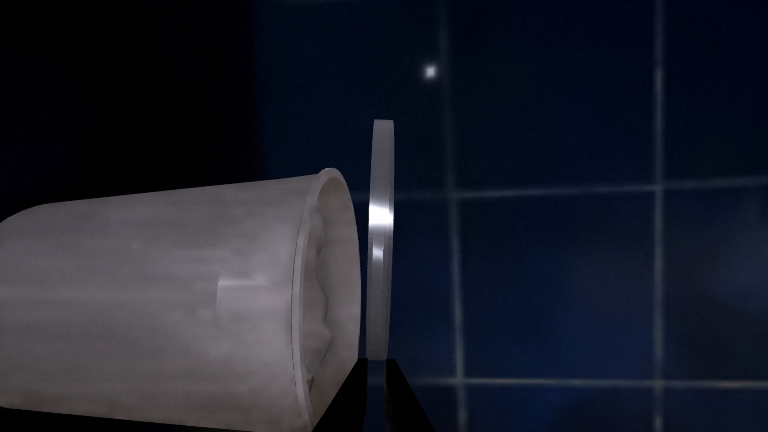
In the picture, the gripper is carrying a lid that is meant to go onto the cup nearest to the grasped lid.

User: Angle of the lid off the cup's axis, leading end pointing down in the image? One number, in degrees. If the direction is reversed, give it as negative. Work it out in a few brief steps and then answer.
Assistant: Leading end at (371, 237)
10 mm back along its center line: (391, 238)
If it were straight, that would be at (391, 236)
The difference has a component of 1.0 px down in the image
At about 1.99 px/mm, that's 1.0 / 1.99 = 0.5 mm
Its tail end leans asin(0.5 / 10) = 3° that way, so its leading end points up in the image
=> -3

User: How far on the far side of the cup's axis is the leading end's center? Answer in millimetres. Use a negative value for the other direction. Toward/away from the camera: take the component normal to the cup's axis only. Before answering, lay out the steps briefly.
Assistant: Leading end at (371, 237), cup at (340, 295)
Gap along the axis ≈ 11.5 mm
Pushed straight on, it lands at (349, 238)
Its miss has a component of 8.8 px away from the camera
Scale that way ≈ 0.43 px/mm
Offset = 8.8 / 0.43 = 20.5 mm
=> +20.5

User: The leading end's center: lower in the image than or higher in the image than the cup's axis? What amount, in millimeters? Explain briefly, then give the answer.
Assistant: Leading end at (371, 237), cup at (340, 295)
Gap along the axis ≈ 11.5 mm
Pushed straight on, it lands at (349, 238)
Its miss has a component of 57.2 px up in the image
Scale that way ≈ 2.13 px/mm
Offset = 57.2 / 2.13 = 26.9 mm
=> higher, 26.9 mm

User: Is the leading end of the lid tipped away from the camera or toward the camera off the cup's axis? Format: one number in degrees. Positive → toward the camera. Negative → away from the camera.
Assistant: +7
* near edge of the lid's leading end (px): (368, 226)
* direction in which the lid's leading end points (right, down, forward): [-1.00, -0.03, -0.01]
